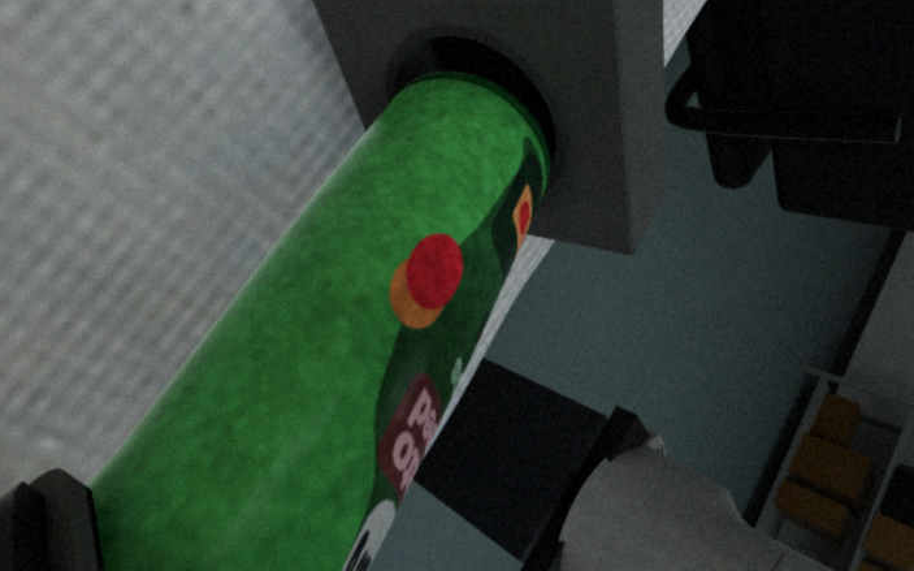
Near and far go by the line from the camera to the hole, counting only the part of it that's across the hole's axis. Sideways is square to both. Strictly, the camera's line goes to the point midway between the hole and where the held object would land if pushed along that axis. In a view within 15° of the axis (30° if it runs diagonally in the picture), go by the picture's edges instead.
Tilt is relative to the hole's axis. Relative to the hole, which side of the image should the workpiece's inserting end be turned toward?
Right

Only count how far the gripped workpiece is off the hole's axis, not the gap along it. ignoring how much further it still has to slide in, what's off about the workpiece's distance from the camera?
it's too far

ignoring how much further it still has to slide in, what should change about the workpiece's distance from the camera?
make it closer

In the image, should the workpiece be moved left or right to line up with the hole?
Left

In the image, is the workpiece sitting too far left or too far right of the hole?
Right

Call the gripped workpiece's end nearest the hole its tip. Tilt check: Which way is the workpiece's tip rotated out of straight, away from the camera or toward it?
The tip is rotated 8° away from the camera.
